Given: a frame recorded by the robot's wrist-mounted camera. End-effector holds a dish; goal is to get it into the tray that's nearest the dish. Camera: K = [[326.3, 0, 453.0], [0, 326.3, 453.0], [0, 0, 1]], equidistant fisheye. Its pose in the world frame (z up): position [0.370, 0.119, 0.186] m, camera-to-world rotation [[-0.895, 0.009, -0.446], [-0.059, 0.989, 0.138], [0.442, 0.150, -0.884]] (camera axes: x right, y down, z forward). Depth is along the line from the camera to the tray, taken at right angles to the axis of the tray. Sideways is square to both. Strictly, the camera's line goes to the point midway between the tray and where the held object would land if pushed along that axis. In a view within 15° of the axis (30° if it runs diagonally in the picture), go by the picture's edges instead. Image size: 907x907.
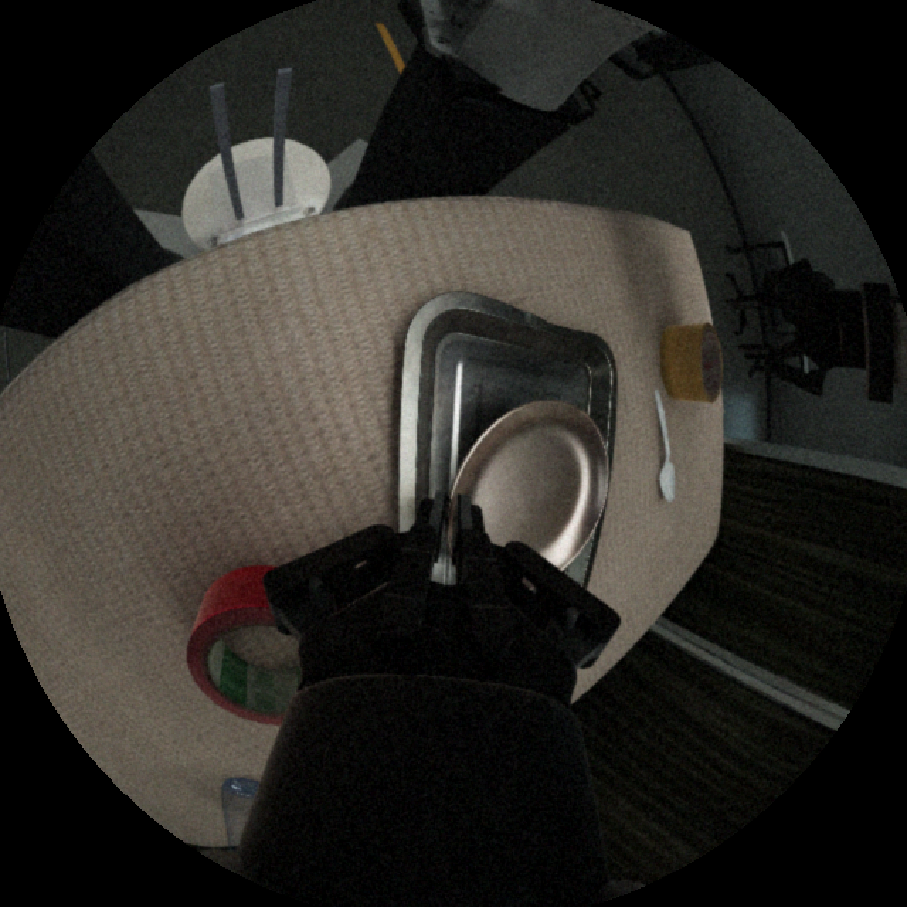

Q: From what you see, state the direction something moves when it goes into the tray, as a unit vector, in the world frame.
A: [0.00, 0.00, -1.00]
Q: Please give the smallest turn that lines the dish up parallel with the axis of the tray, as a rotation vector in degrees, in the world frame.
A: [4, -1, 0]
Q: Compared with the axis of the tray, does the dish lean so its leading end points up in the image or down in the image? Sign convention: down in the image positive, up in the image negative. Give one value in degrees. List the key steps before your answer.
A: Leading end at (530, 499)
10 mm back along its center line: (539, 504)
If it were straight, that would be at (540, 503)
The difference has a component of 1.1 px down in the image
At about 1.5 px/mm, that's 1.1 / 1.5 = 0.7 mm
Its back end leans asin(0.7 / 10) = 4° that way, so its leading end points up in the image
So: -4
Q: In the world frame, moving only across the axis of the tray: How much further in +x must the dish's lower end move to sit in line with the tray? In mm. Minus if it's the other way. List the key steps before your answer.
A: Move down in the image ≈ -1.0 mm, along [0.37, 0.93, 0.00]
Move away from the camera ≈ 1.4 mm, along [-0.93, 0.37, 0.00]
x: -1.0 × 0.37 + 1.4 × -0.93 = -1.7 mm
So: -1.7
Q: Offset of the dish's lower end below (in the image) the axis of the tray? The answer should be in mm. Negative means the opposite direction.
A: 1.0
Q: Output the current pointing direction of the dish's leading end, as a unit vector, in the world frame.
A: [-0.02, -0.07, -1.00]
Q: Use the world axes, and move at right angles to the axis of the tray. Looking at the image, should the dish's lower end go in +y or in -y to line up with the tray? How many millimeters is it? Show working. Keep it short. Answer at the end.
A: Move down in the image ≈ -1.0 mm, along [0.37, 0.93, 0.00]
Move away from the camera ≈ 1.4 mm, along [-0.93, 0.37, 0.00]
y: -1.0 × 0.93 + 1.4 × 0.37 = -0.4 mm
So: -y, 0.4 mm
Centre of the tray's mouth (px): (528, 497)
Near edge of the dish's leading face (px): (470, 474)
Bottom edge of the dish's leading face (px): (497, 567)
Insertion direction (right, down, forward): [-0.44, -0.15, 0.88]
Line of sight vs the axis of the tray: 43 degrees
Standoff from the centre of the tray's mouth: 5.2 mm
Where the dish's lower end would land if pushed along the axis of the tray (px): (526, 497)
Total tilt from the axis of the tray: 4 degrees
